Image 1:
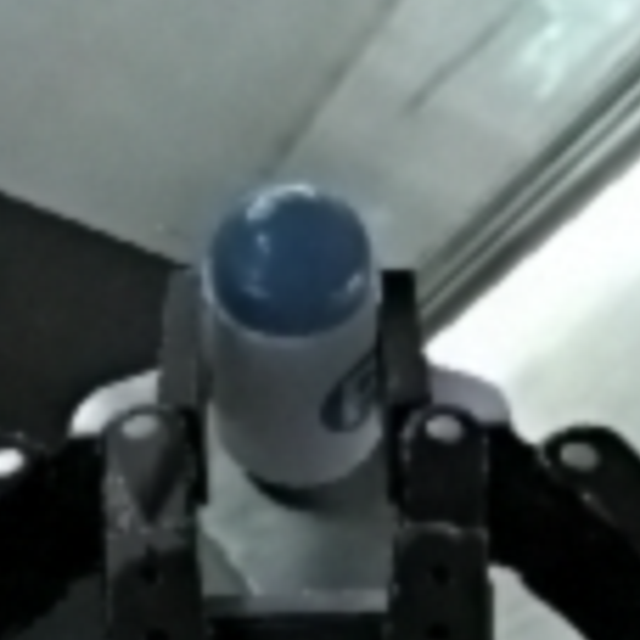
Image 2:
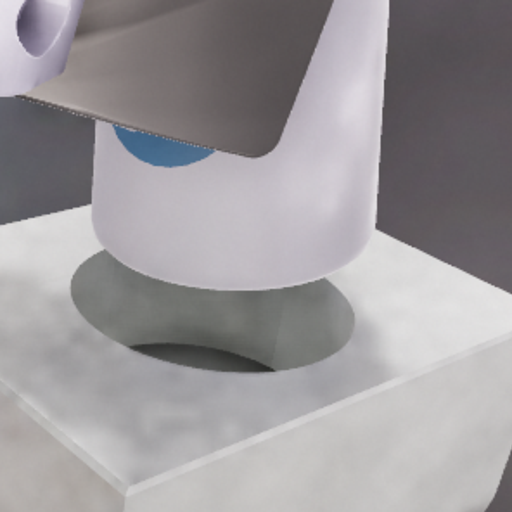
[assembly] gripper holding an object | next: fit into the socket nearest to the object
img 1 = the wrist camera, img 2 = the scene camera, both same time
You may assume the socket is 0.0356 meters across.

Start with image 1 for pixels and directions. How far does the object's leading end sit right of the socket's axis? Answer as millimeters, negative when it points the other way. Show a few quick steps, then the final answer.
Leading end at (298, 413), socket at (323, 439)
Gap along the axis ≈ 6.3 mm
Pushed straight in, it lands at (299, 432)
Its miss has a component of 24.5 px left
Scale that way ≈ 4.87 px/mm
Offset = 24.5 / 4.87 = 5.0 mm
So: -5.0
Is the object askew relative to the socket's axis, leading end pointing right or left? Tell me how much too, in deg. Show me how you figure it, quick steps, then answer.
Leading end at (298, 413)
50 mm back along its center line: (291, 254)
If it were straight, that would be at (295, 232)
The difference has a component of 3.9 px left
At about 5.98 px/mm, that's 3.9 / 5.98 = 0.7 mm
Its rear end leans asin(0.7 / 50) = 1° that way, so its leading end points right
So: right, 1°
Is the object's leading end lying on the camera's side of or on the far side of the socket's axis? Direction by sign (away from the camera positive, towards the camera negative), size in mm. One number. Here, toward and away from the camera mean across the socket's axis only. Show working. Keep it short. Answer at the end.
Image 1: leading end at (298, 413), socket at (323, 439)
Image 2: leading end at (229, 236), socket at (211, 297)
Let g be the gap along the axis, d the offset away from image 1's camera, and s the offset to the right in image 1
s ≈ -5.0 mm
In image 1 it looks 5.1 mm out along the axis: 0.59 g + 0.81 d + 0.02 s = 5.1
In image 2 it looks 8.0 mm out along the axis: 0.89 g + 0.08 d - 0.45 s = 8.0
Solving: g = 6.3 mm, d = 1.8 mm
So: 1.8
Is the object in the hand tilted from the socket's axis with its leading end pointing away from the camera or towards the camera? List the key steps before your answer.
If it were straight, the object would be seen about 38° from end-on
It's seen about 32° from end-on
Its rear end leans 38 - 32 = 6° towards the camera, so its leading end points away from the camera
So: away
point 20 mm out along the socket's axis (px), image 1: (324, 377)
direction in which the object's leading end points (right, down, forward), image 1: [0.00, 0.62, 0.79]
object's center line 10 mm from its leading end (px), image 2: (233, 161)
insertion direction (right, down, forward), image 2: [-0.06, 0.85, 0.53]
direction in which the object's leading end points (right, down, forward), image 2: [0.04, 0.86, 0.51]
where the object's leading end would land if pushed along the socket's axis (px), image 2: (221, 280)
